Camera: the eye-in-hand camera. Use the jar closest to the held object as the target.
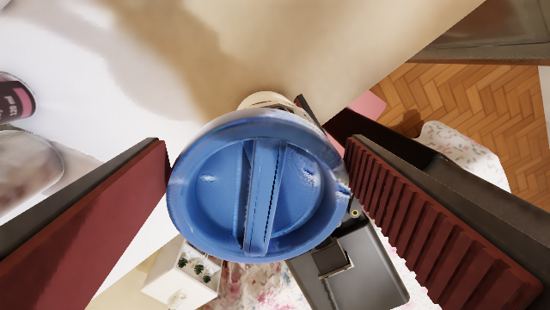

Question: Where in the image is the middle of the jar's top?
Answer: (274,158)

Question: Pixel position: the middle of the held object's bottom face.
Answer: (261,185)

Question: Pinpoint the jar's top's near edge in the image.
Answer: (267,103)

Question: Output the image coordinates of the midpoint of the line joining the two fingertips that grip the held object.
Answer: (259,149)

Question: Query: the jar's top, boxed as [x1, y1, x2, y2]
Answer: [218, 105, 326, 202]

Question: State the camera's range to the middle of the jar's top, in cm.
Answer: 14.2 cm

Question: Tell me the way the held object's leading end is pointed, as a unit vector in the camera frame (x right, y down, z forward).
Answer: [-0.09, -0.47, 0.88]

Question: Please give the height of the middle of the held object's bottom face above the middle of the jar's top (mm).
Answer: 35

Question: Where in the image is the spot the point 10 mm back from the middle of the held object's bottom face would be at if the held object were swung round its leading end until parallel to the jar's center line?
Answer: (262,196)

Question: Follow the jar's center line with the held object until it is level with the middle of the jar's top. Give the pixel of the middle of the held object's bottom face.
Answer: (260,158)

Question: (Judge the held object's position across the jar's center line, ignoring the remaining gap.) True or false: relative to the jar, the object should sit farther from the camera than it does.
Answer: True

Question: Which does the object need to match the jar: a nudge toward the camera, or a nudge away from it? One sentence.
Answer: It needs a nudge away from the camera.

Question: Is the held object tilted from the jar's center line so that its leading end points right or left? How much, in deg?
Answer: 1 deg right

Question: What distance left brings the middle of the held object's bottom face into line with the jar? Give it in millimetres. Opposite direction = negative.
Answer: -10

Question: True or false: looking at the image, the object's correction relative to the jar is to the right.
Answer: True

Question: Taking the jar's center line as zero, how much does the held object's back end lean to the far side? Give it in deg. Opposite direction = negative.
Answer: +3
